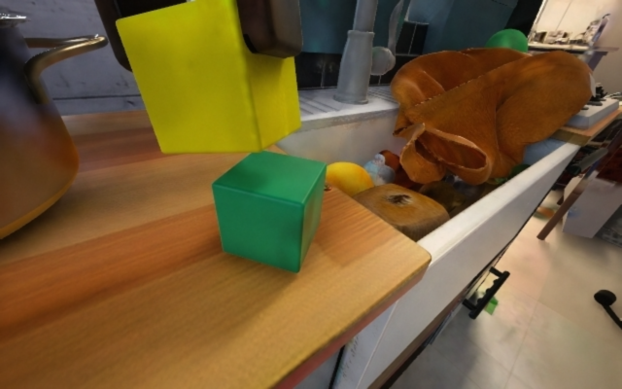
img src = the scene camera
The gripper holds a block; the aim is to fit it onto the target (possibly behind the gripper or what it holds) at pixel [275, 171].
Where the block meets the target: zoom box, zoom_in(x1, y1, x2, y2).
zoom_in(60, 19, 430, 389)
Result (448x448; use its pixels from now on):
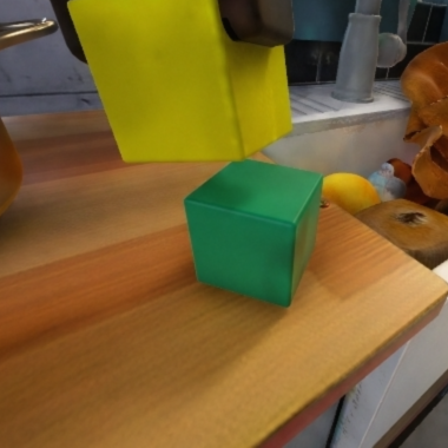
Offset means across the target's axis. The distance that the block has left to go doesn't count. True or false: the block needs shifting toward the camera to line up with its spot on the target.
False
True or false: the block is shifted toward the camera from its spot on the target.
True
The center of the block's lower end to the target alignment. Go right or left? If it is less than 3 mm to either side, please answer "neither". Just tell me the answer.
right
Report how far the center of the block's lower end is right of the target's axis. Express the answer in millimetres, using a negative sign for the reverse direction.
-10
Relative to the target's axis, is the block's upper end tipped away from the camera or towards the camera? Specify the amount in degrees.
10° away
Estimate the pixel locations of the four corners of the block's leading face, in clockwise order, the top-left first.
[121, 164], [202, 136], [294, 132], [243, 162]
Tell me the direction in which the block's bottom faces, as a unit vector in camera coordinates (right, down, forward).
[0.10, 0.90, 0.42]
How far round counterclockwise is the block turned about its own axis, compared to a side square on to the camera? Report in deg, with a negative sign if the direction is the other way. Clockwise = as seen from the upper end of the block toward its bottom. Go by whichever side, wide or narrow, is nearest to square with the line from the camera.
-34
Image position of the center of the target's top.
[260, 184]
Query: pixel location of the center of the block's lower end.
[217, 146]
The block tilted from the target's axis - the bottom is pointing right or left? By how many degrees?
8° right
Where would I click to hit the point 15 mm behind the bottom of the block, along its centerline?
[203, 78]
